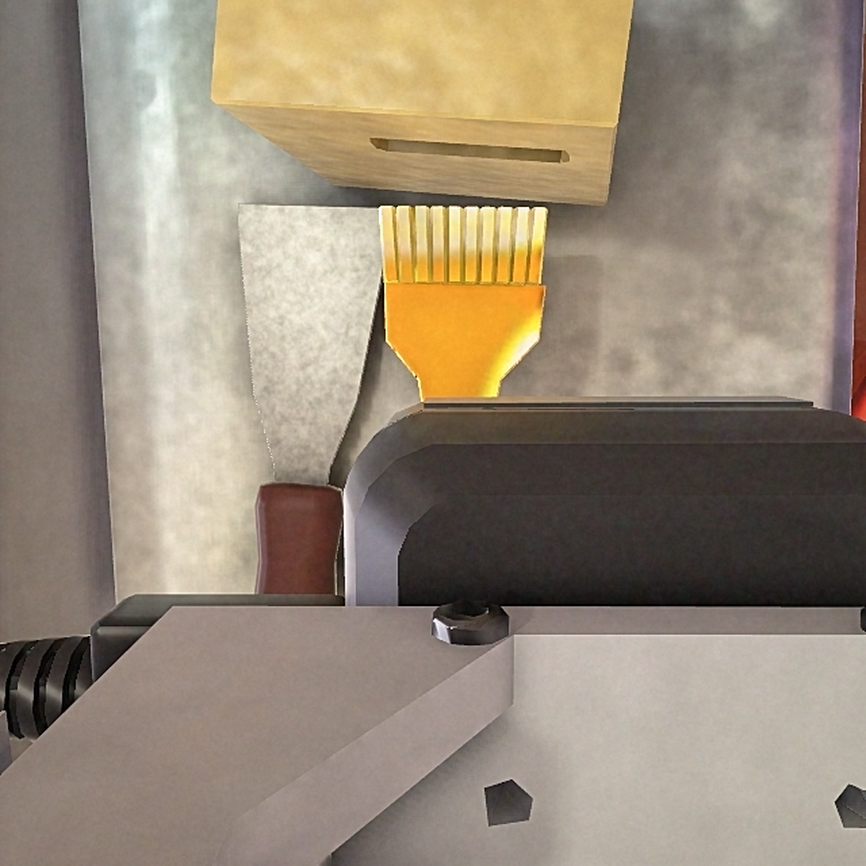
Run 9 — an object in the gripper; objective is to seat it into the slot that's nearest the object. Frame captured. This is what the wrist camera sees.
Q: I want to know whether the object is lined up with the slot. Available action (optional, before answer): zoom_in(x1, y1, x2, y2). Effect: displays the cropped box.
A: zoom_in(280, 70, 610, 400)
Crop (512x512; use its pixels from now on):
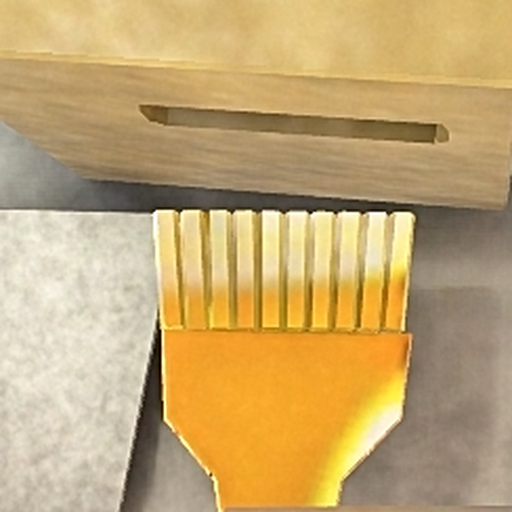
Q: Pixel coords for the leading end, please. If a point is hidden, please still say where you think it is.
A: (283, 215)
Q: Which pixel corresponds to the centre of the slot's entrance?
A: (292, 124)
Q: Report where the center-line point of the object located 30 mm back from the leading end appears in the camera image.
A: (280, 457)
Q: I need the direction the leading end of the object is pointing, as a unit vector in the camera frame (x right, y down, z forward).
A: [0.01, -1.00, -0.07]
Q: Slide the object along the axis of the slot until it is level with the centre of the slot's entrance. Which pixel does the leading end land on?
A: (291, 142)
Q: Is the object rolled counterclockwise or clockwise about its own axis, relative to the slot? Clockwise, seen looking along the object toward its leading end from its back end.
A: clockwise
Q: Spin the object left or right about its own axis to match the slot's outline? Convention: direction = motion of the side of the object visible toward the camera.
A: left
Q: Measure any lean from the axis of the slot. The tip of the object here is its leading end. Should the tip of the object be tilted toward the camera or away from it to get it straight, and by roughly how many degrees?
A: Toward the camera, 2°
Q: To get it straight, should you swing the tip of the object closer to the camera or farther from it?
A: closer
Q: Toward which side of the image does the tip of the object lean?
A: Left
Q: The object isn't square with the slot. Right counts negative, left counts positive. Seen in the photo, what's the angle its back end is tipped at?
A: -6°
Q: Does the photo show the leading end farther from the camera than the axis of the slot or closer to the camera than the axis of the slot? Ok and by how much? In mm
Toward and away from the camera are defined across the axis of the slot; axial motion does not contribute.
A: farther, 9.3 mm
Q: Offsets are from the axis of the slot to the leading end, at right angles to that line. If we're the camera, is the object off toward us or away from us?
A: away from us
